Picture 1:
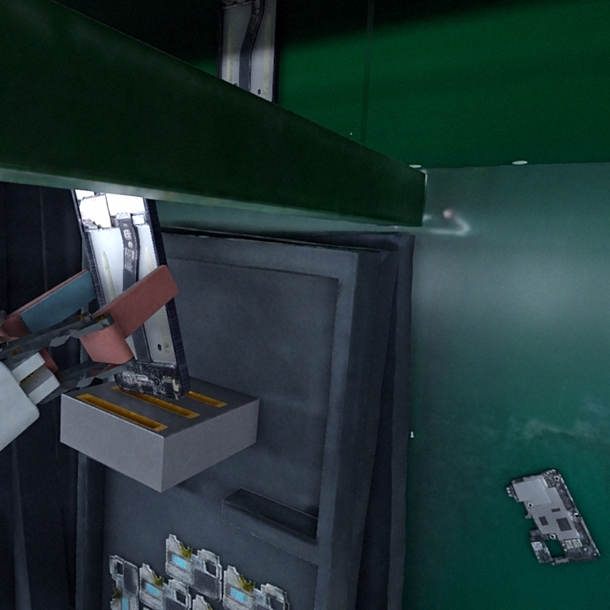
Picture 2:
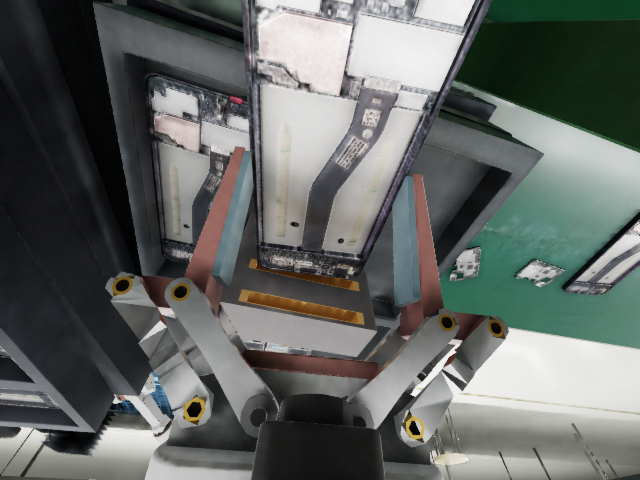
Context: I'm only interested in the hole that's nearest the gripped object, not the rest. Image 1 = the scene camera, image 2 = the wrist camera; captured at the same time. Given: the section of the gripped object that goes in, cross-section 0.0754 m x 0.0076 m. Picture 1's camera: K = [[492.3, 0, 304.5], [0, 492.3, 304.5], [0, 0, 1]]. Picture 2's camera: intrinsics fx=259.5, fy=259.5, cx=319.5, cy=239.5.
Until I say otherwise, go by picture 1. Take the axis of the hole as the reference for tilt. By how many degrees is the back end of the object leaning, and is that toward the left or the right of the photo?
13°, toward the left.
